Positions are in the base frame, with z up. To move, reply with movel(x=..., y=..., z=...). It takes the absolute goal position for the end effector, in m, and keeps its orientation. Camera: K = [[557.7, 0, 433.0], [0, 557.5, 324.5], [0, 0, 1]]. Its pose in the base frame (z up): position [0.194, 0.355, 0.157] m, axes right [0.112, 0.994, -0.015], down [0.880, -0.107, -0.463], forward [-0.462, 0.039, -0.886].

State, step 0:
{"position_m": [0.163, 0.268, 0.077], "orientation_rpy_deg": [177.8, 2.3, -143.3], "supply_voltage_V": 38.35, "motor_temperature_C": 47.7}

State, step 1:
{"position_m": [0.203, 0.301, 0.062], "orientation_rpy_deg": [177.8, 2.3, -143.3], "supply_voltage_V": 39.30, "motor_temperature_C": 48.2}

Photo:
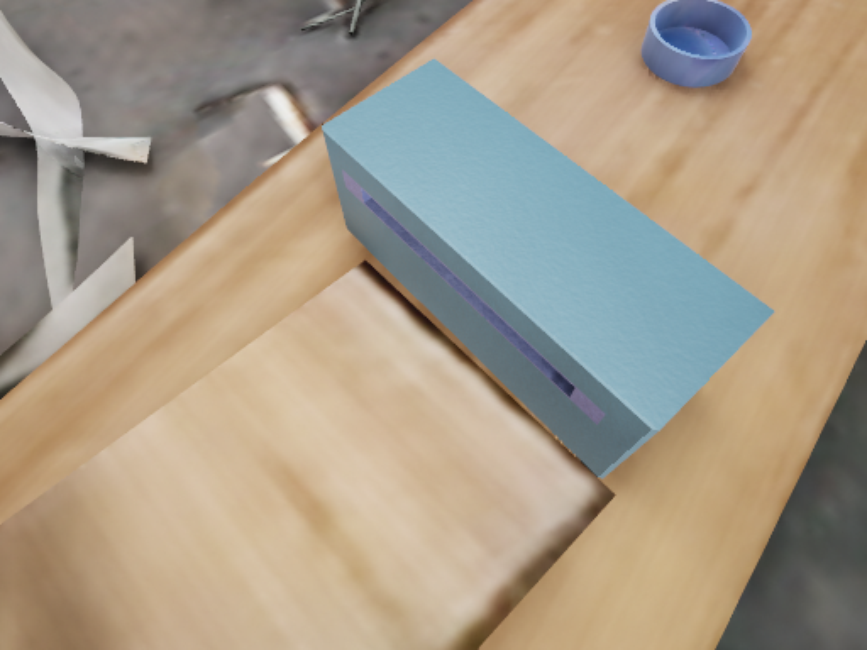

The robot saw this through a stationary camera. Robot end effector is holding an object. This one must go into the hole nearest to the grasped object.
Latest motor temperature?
48.2 C
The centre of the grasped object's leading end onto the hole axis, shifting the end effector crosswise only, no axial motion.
movel(x=0.188, y=0.290, z=0.054)
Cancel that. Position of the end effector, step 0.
[0.163, 0.268, 0.077]
